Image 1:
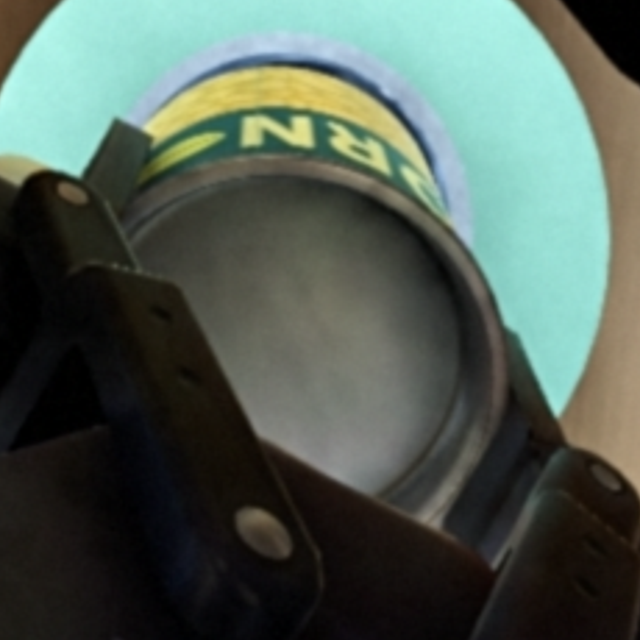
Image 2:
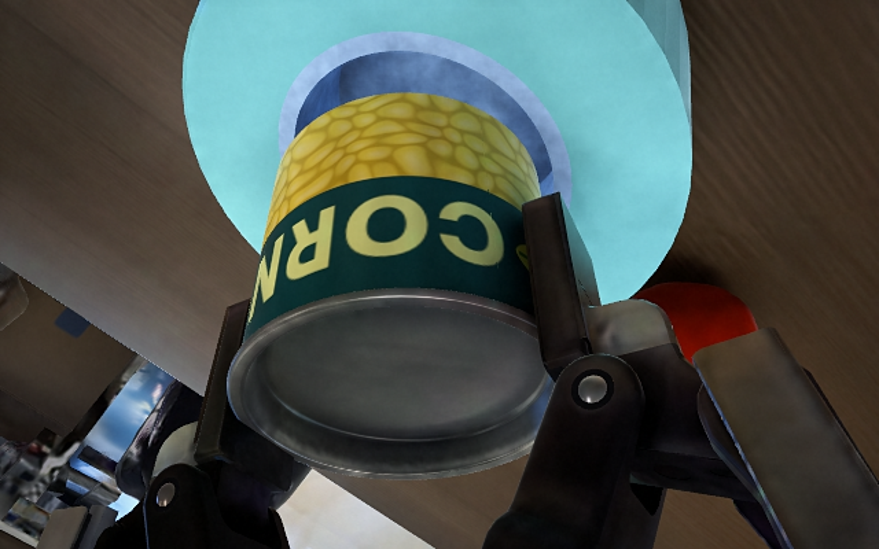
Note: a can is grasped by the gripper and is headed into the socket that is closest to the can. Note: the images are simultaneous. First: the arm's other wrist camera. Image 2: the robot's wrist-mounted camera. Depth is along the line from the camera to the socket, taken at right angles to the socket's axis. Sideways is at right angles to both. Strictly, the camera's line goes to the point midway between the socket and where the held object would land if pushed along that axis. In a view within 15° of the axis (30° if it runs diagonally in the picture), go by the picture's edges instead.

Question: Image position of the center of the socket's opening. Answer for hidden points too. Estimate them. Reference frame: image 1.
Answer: x=280, y=221

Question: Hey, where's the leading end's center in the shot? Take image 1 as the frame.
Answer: x=273, y=227

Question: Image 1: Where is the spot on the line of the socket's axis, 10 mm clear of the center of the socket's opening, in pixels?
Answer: x=276, y=226

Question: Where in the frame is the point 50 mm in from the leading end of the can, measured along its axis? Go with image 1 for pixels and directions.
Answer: x=275, y=360

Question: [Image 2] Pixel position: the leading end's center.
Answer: x=408, y=203

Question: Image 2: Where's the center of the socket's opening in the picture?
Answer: x=419, y=178

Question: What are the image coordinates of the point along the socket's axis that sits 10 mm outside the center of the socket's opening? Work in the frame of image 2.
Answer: x=408, y=202

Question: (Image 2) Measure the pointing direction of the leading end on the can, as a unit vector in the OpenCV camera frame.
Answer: [-0.03, -0.75, 0.66]

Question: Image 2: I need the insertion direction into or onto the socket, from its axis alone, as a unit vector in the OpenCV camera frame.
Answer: [0.25, -0.67, 0.70]

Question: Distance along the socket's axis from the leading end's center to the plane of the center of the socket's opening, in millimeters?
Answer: 9.7 mm

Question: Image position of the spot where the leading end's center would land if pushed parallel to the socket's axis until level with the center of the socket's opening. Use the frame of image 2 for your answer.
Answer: x=419, y=180

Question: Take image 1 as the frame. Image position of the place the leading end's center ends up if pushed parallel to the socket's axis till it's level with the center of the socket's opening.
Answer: x=278, y=222

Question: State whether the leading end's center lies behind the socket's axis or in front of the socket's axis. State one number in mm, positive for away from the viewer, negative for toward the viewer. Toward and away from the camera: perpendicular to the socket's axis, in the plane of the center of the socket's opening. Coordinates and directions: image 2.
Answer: 0.5

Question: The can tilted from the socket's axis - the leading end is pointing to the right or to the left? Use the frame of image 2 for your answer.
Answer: Left

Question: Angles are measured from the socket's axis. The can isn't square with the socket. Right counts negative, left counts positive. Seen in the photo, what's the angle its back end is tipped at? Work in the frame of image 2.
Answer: -17°
